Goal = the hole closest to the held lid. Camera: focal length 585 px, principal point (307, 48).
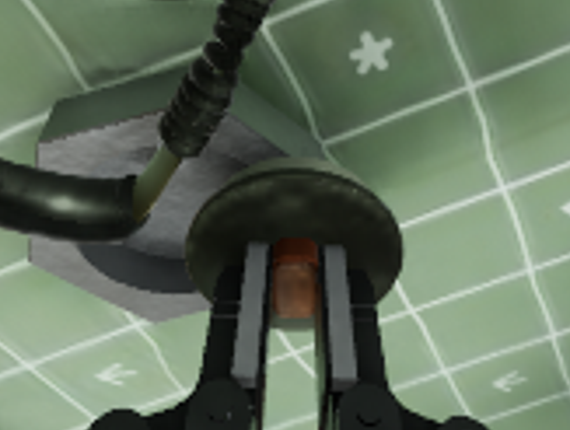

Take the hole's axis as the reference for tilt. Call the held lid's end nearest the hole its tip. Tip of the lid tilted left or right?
Right

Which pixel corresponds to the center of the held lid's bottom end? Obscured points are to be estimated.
(295, 222)

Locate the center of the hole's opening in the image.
(176, 225)

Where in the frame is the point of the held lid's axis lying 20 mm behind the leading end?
(294, 279)

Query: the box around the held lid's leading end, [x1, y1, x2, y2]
[210, 155, 379, 280]

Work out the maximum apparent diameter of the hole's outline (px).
211 px

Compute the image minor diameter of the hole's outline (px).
149 px

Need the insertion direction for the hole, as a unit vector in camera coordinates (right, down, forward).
[-0.10, -0.50, 0.86]

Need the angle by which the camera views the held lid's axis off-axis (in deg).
45°

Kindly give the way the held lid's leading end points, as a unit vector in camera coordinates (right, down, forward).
[-0.01, -0.48, 0.88]

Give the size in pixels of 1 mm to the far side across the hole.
2.5

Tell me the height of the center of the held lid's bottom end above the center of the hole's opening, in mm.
4 mm

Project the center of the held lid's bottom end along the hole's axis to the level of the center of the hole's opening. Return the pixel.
(294, 212)
